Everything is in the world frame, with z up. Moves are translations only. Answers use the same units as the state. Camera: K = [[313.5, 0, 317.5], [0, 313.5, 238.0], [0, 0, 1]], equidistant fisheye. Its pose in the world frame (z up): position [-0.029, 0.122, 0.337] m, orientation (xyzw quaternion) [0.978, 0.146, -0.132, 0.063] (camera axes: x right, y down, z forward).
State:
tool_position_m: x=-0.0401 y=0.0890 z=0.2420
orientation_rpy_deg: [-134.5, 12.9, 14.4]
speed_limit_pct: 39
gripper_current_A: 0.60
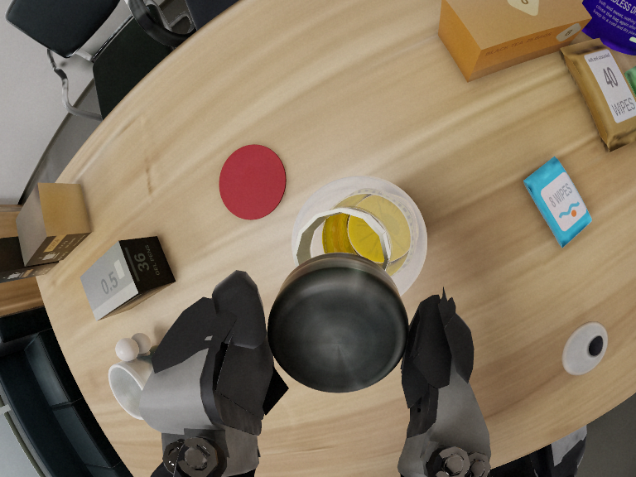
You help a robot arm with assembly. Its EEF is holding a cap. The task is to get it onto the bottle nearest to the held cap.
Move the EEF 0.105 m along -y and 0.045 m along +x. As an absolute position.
x=0.0049 y=-0.0160 z=0.2420

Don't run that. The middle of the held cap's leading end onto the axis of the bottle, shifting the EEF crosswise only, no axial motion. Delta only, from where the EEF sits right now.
x=-0.0075 y=0.0149 z=0.0000
